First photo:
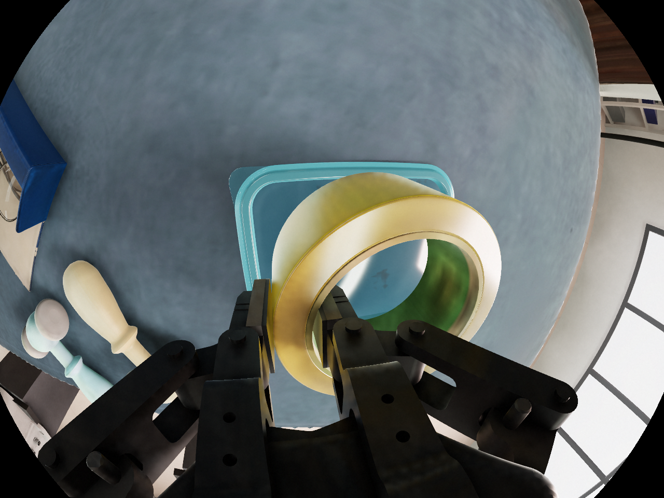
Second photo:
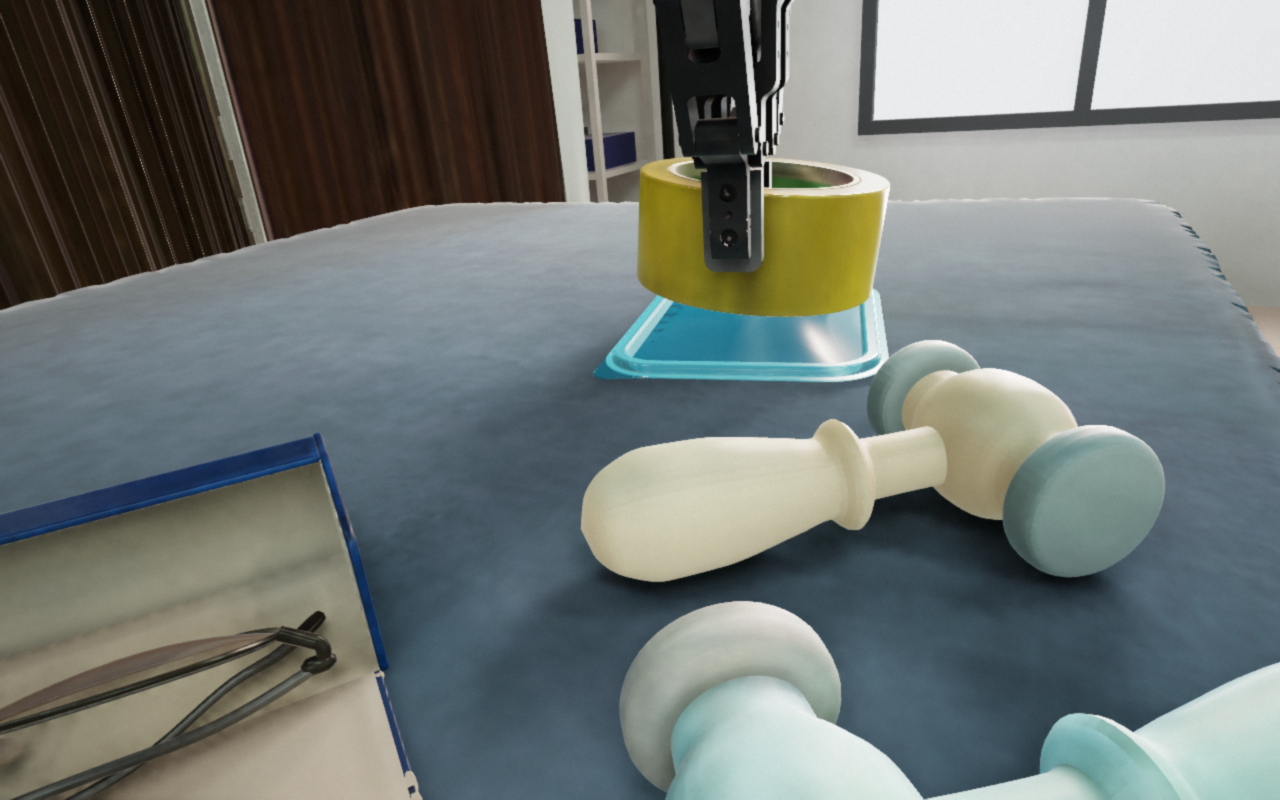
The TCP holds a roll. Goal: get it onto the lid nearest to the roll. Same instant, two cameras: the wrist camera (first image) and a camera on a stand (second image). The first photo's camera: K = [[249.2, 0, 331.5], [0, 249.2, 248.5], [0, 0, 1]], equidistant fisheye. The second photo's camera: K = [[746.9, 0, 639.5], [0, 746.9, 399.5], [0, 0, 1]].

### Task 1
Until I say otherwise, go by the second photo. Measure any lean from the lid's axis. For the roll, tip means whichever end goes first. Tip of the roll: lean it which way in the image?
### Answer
Right

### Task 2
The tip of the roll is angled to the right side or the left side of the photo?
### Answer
It is angled to the left side.

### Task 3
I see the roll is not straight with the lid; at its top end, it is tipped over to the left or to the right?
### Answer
It is tipped to the right.

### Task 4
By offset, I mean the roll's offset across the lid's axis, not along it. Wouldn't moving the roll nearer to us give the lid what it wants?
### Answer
No

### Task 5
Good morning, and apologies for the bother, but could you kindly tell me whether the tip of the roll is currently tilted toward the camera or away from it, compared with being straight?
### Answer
Away

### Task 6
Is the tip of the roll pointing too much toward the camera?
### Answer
No

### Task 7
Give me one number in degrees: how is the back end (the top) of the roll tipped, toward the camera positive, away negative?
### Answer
+2°
